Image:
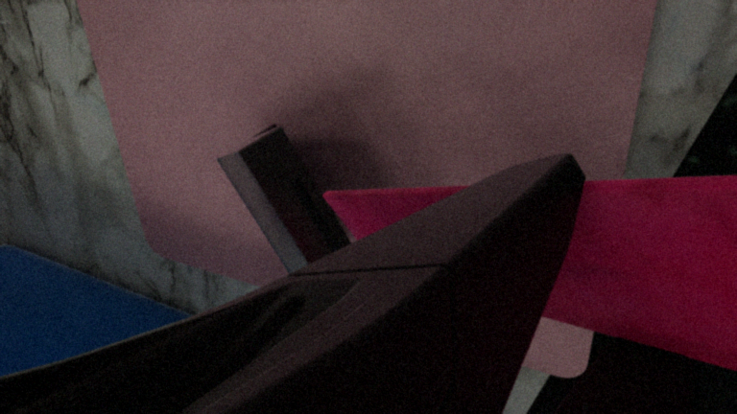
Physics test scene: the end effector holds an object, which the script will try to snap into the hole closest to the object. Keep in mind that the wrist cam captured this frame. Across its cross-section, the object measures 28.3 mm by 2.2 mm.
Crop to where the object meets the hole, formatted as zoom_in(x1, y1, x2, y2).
zoom_in(270, 0, 660, 390)
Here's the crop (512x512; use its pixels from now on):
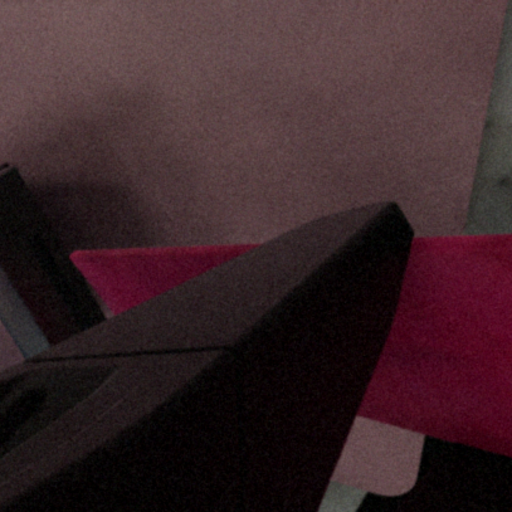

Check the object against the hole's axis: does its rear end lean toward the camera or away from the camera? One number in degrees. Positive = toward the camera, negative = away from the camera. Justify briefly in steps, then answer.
Leading end at (112, 305)
50 mm back along its center line: (236, 322)
If it were straight, that would be at (234, 326)
The difference has a component of 1.6 px away from the camera
At about 5.83 px/mm, that's 1.6 / 5.83 = 0.3 mm
Its rear end leans asin(0.3 / 50) = 0° that way
Answer: 0

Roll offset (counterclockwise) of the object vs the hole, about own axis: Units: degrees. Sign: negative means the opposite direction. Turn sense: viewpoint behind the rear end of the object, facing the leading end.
8

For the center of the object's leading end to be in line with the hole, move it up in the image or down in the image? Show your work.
Leading end at (112, 305), hole at (64, 289)
Gap along the axis ≈ 24.4 mm
Pushed straight in, it lands at (75, 298)
Its miss has a component of 7.2 px down in the image
Scale that way ≈ 4.21 px/mm
Offset = 7.2 / 4.21 = 1.7 mm
Answer: up

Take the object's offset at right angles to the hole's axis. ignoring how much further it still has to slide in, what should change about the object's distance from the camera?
make it closer

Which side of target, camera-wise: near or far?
Far.

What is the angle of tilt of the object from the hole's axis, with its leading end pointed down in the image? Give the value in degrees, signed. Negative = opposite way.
1

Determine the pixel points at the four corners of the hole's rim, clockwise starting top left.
(25, 240), (38, 231), (101, 336), (89, 345)

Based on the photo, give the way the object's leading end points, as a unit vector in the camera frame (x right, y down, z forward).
[-0.39, -0.01, 0.92]

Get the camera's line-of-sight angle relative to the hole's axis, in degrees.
18
